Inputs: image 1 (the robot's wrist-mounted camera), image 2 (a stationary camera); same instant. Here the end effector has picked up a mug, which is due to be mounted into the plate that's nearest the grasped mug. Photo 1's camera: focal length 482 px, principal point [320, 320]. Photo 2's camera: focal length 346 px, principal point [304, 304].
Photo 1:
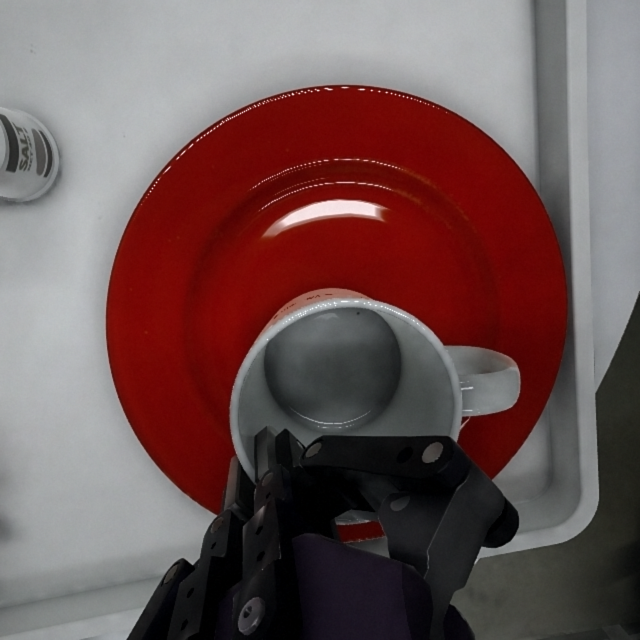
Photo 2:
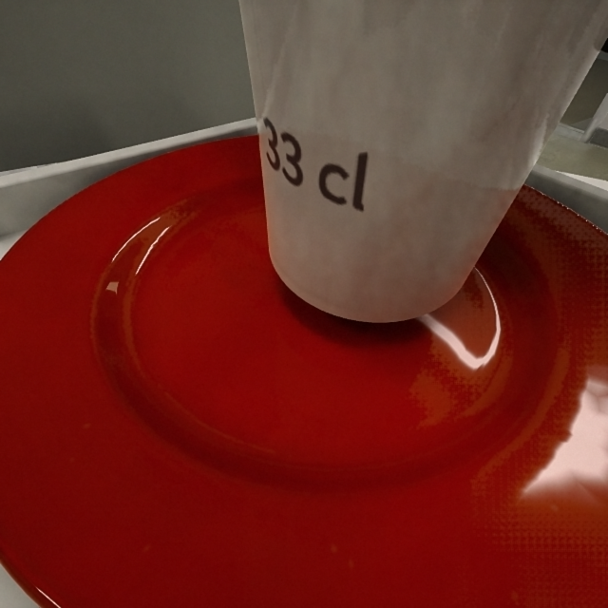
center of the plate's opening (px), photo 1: [363, 327]
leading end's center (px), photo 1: [332, 362]
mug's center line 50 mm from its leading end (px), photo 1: [337, 384]
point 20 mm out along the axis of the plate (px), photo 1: [370, 336]
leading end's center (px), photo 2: [368, 239]
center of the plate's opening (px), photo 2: [308, 241]
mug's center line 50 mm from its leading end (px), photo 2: [392, 111]
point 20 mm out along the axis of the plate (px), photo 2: [310, 199]
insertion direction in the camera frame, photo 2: [-0.03, 0.69, 0.72]
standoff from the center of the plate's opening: 6.7 mm
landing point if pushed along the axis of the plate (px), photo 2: [365, 252]
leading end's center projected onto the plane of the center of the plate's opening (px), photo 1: [330, 359]
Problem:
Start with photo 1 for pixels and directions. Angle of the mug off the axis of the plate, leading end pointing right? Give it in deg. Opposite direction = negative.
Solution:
5
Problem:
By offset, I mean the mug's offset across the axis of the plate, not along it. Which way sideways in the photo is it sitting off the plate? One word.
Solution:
left
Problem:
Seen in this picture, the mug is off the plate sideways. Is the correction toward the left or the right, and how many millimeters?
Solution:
Toward the right, 18.0 mm
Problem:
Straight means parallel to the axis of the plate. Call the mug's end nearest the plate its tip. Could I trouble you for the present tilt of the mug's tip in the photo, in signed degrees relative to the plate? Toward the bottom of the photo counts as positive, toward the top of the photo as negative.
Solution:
+5°
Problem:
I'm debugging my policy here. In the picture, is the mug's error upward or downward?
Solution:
Downward
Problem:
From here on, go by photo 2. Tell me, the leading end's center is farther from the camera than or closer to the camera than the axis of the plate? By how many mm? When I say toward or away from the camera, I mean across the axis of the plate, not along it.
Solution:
closer, 3.7 mm
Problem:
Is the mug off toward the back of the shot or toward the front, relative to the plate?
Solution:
Toward the front
